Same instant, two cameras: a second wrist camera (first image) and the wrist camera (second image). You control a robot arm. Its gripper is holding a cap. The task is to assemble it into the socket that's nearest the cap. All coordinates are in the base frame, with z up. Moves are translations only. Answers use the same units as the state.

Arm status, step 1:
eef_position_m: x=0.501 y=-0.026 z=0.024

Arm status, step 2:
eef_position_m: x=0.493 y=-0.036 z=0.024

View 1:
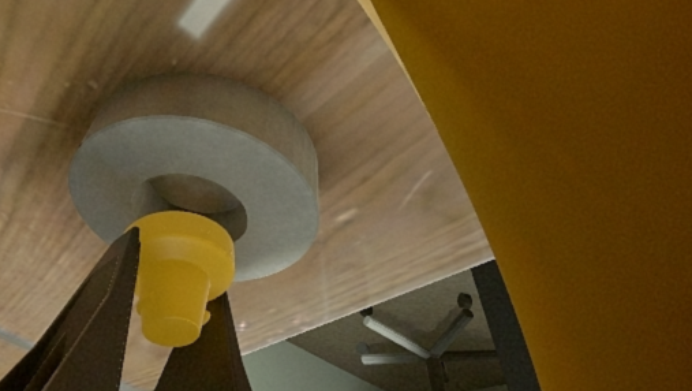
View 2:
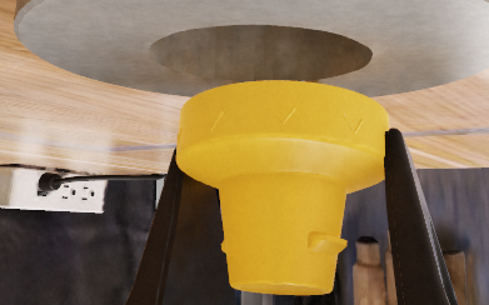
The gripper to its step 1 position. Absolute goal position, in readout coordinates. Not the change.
x=0.501 y=-0.026 z=0.024
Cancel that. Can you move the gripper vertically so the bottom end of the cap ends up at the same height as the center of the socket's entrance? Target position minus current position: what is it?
x=0.000 y=0.000 z=-0.011
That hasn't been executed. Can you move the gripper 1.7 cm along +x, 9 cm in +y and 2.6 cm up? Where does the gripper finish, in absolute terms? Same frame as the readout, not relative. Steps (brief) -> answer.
Now at x=0.493 y=-0.036 z=0.024
Move by x=0.017 y=0.090 z=0.026
x: 0.493 + 0.017 = 0.510
y: -0.036 + 0.090 = 0.054
z: 0.024 + 0.026 = 0.050
Final answer: x=0.510 y=0.054 z=0.050
